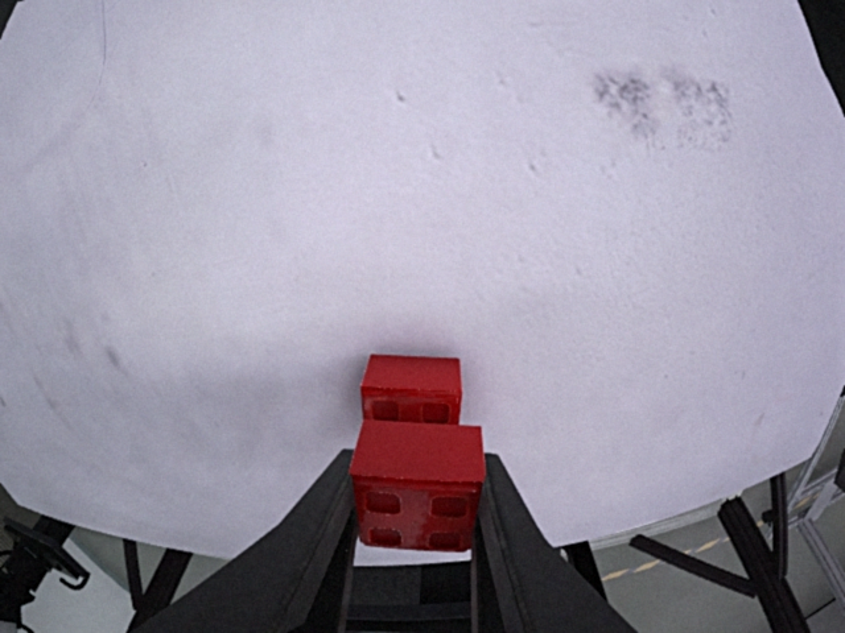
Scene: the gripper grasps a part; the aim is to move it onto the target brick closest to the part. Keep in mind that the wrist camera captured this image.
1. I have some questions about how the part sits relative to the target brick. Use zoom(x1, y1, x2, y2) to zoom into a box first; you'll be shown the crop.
zoom(300, 350, 550, 600)
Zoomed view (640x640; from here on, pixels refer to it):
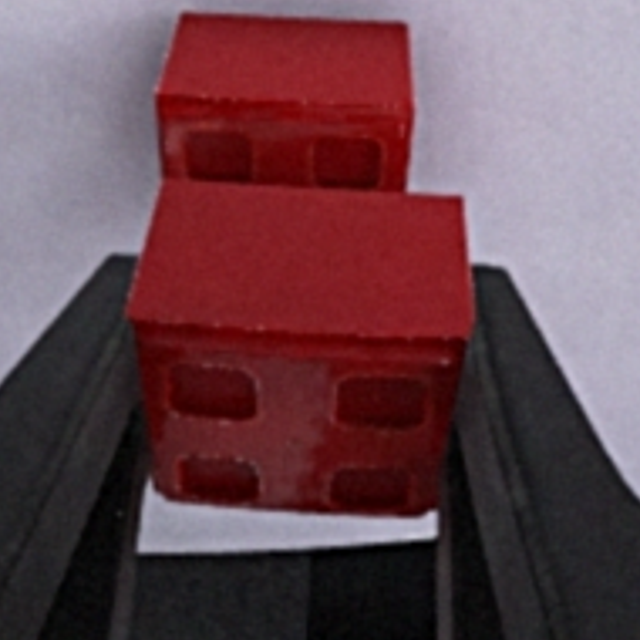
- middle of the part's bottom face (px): x=308, y=289
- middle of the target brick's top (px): x=281, y=208
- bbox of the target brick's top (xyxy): [161, 111, 405, 290]
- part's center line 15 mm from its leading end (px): x=299, y=397
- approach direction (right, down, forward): [0.04, -0.43, 0.90]
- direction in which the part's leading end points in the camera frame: [0.06, -0.45, 0.89]
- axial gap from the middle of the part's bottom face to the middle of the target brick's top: 16.5 mm
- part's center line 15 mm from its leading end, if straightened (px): x=301, y=396
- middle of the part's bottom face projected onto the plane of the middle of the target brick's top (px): x=314, y=192
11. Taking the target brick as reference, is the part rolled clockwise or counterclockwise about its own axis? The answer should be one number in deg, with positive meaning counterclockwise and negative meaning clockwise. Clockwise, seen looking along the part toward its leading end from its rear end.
0
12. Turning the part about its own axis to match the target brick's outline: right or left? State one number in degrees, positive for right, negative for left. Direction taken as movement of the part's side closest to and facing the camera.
0
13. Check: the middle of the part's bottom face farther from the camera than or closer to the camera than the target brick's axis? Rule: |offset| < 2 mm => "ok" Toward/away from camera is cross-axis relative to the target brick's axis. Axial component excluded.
closer
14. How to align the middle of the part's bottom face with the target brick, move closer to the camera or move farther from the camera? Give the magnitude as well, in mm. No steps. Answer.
3.2 mm farther
